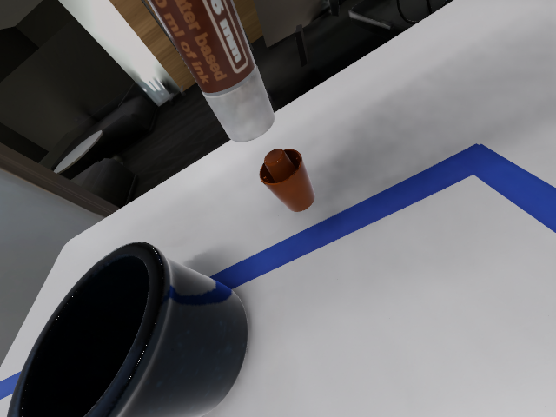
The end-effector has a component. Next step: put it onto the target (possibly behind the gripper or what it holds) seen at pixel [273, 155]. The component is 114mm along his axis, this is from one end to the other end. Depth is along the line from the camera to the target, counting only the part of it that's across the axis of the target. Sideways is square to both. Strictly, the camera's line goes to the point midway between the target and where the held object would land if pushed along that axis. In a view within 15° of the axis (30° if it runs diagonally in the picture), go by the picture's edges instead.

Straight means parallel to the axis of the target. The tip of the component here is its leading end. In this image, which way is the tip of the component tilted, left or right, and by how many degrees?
Left, 6 degrees

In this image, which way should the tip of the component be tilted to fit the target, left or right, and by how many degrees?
Right, 6 degrees

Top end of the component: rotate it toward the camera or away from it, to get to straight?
Away

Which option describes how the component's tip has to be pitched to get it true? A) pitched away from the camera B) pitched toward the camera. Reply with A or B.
B

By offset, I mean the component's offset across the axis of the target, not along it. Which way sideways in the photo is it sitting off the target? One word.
left

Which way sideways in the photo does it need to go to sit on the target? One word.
right

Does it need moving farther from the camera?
No.

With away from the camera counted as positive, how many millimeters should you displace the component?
-5.6 mm
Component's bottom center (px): [251, 125]
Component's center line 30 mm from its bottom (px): [200, 19]
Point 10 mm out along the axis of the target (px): [260, 134]
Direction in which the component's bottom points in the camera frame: [0.30, 0.53, 0.79]
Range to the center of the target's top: 8.2 cm
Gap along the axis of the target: 12.0 mm
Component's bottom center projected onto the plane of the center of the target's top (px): [267, 150]
